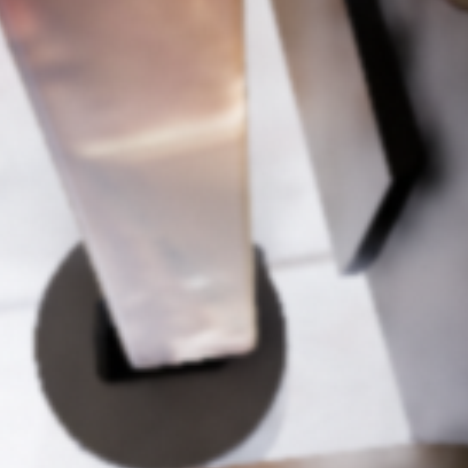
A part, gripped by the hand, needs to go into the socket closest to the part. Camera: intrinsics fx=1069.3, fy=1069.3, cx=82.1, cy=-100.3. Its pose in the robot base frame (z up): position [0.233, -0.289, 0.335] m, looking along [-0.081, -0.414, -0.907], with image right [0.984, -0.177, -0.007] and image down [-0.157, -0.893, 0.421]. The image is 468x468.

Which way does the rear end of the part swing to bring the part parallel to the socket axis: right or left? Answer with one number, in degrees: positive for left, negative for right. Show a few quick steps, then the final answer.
Leading end at (187, 319)
50 mm back along its center line: (174, 258)
If it were straight, that would be at (169, 256)
The difference has a component of 4.2 px right
At about 4.08 px/mm, that's 4.2 / 4.08 = 1.0 mm
Its rear end leans asin(1.0 / 50) = 1° that way, so its leading end points left
Final answer: 1
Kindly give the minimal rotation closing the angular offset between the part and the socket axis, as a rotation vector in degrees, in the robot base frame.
[-1, -1, 1]
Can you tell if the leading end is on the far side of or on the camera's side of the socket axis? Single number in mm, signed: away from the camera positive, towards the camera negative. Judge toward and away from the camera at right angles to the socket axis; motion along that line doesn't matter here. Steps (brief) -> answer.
Leading end at (187, 319), socket at (158, 333)
Gap along the axis ≈ 1.0 mm
Pushed straight in, it lands at (187, 320)
Its miss has a component of 3.1 px away from the camera
Scale that way ≈ 3.66 px/mm
Offset = 3.1 / 3.66 = 0.8 mm
Final answer: 0.8
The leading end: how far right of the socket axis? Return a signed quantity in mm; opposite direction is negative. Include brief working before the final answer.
Leading end at (187, 319), socket at (158, 333)
Gap along the axis ≈ 1.0 mm
Pushed straight in, it lands at (187, 320)
Its miss has a component of 32.0 px right
Scale that way ≈ 3.55 px/mm
Offset = 32.0 / 3.55 = 9.0 mm
Final answer: 9.0
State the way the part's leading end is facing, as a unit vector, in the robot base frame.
[-0.02, -0.89, -0.46]
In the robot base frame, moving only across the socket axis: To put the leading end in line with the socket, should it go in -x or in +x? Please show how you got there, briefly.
Move right ≈ -9.0 mm, along [0.98, 0.09, -0.17]
Move away from the camera ≈ -0.9 mm, along [-0.19, 0.44, -0.88]
x: -9.0 × 0.98 + -0.9 × -0.19 = -8.6 mm
Final answer: -x
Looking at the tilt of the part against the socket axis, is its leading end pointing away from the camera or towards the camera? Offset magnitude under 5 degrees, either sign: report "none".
none
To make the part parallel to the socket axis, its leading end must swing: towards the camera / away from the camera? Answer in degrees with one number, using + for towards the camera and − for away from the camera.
1
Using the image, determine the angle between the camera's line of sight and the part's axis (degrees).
16 degrees
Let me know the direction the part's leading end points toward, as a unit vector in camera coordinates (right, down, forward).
[0.14, 0.60, 0.79]
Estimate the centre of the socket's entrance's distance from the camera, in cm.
32.6 cm
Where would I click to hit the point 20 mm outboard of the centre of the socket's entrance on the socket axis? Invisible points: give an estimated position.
(150, 311)
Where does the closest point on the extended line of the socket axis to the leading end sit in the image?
(157, 332)
